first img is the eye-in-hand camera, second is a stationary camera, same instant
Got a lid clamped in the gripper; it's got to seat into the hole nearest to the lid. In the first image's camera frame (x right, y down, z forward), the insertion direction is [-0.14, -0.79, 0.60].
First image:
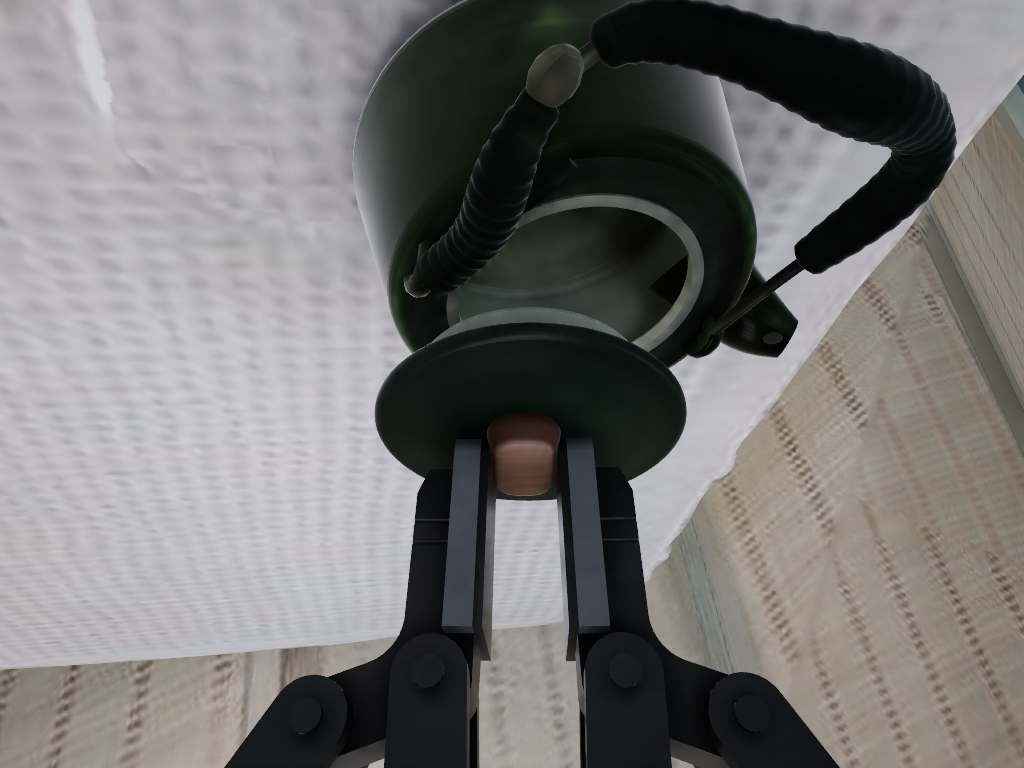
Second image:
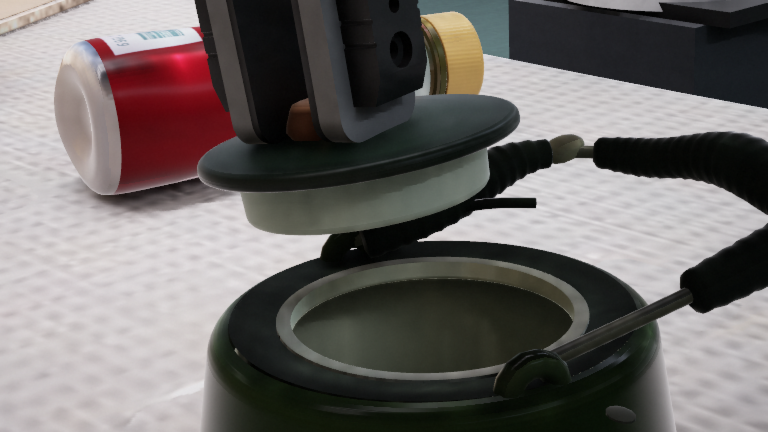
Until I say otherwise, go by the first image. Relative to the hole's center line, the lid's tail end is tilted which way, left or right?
left

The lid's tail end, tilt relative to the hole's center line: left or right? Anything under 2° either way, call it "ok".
left

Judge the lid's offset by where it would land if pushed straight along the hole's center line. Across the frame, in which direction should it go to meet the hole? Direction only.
right

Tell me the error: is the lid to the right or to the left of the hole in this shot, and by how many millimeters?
To the left, 13.9 millimeters
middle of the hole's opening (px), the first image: [576, 302]
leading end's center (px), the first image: [529, 379]
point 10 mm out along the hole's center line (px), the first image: [585, 335]
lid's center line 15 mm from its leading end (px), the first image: [529, 440]
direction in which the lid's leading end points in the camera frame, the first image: [0.01, -0.81, 0.59]
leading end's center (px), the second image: [368, 199]
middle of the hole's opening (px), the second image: [432, 310]
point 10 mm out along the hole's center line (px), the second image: [430, 261]
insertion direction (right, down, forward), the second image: [0.04, 0.94, 0.33]
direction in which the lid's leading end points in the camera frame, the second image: [0.17, 0.95, 0.25]
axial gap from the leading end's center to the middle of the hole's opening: 20.1 mm
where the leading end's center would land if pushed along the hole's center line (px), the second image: [373, 296]
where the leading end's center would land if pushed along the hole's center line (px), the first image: [515, 310]
